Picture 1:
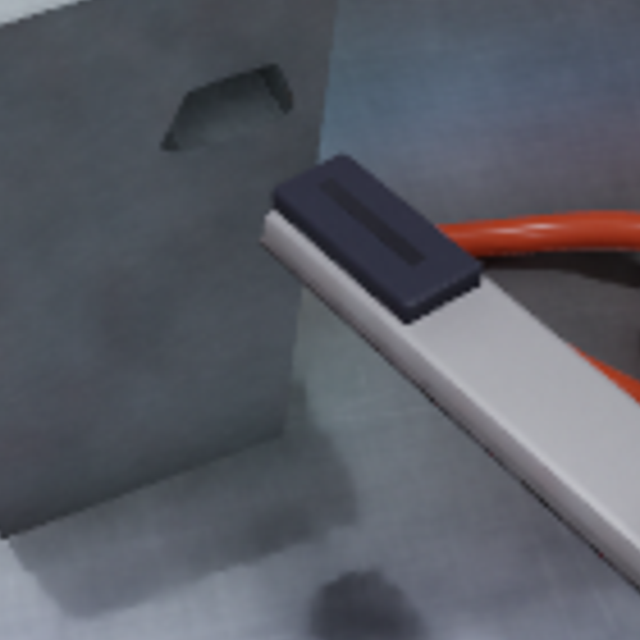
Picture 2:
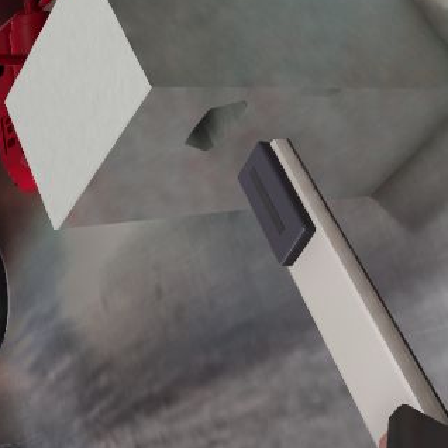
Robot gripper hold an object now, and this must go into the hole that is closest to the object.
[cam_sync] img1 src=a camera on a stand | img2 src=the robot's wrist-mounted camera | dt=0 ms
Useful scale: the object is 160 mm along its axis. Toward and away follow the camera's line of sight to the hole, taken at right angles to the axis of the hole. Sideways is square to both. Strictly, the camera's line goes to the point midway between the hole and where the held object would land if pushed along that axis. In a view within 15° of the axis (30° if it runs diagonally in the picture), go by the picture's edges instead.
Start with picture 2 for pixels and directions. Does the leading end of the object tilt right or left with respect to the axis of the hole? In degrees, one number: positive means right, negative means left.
1
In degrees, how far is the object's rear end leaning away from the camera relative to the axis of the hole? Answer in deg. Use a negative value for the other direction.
-15
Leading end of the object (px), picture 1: (305, 195)
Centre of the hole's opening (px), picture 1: (229, 108)
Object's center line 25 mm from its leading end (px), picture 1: (427, 300)
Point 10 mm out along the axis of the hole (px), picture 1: (261, 162)
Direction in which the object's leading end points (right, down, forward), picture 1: [-0.54, -0.62, 0.57]
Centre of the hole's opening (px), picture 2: (213, 126)
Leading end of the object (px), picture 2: (261, 161)
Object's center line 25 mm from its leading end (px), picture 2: (302, 240)
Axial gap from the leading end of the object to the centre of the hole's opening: 14.1 mm
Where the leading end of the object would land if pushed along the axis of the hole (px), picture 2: (235, 114)
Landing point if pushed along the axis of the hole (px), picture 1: (259, 118)
